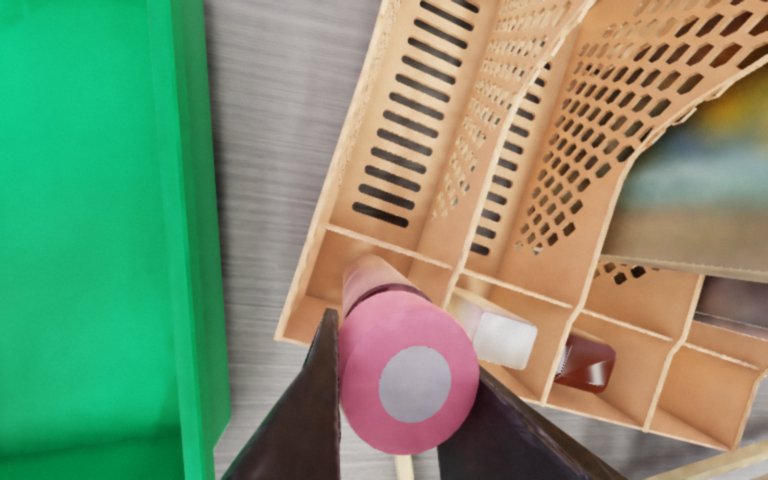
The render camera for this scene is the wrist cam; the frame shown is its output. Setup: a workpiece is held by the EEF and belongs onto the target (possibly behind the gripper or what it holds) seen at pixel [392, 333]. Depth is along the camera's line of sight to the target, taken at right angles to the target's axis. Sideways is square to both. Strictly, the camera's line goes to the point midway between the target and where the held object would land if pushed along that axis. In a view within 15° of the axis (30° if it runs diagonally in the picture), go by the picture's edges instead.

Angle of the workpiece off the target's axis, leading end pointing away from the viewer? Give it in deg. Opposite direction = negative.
+1
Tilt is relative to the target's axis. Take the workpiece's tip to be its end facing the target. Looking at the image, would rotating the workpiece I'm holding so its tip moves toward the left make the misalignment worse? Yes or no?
Yes
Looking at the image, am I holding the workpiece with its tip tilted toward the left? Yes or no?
Yes
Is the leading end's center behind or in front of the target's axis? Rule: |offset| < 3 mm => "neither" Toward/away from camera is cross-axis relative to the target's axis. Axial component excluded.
neither
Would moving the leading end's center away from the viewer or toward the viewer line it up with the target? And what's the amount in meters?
0.0022 m toward
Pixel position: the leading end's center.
[393, 348]
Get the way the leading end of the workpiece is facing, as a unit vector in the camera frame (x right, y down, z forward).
[-0.22, 0.00, 0.98]
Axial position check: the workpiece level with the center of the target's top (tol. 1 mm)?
No
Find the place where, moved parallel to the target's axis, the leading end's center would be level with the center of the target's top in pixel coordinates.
[390, 340]
